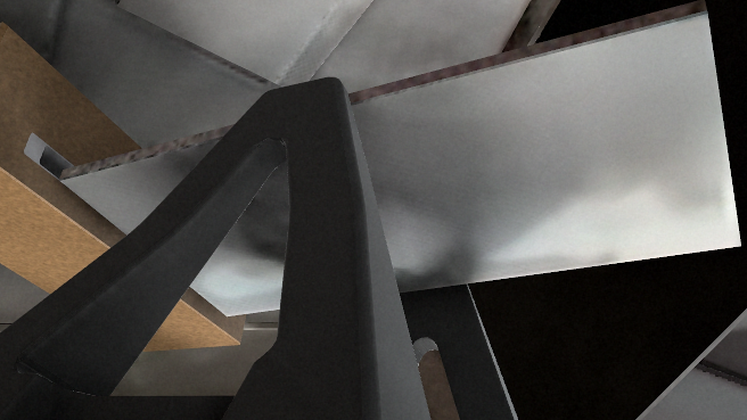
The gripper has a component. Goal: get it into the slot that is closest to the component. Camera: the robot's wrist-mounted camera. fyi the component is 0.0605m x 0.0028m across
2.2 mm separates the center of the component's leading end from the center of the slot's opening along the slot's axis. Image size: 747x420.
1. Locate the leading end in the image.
(155, 251)
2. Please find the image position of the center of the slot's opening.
(142, 232)
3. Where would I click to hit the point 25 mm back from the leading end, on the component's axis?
(250, 233)
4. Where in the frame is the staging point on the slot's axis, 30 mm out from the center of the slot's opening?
(255, 214)
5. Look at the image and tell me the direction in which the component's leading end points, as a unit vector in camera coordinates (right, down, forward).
[-0.88, 0.17, 0.44]
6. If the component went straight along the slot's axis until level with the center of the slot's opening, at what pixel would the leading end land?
(147, 252)
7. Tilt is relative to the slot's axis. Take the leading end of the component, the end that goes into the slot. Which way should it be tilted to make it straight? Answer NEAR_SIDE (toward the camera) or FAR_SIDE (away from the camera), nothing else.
FAR_SIDE
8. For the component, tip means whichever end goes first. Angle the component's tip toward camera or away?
away
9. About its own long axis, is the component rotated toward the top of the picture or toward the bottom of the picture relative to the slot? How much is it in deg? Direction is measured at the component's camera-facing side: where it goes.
1 deg up
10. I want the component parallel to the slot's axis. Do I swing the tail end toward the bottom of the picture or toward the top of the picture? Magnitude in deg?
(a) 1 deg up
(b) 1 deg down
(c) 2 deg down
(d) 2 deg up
c
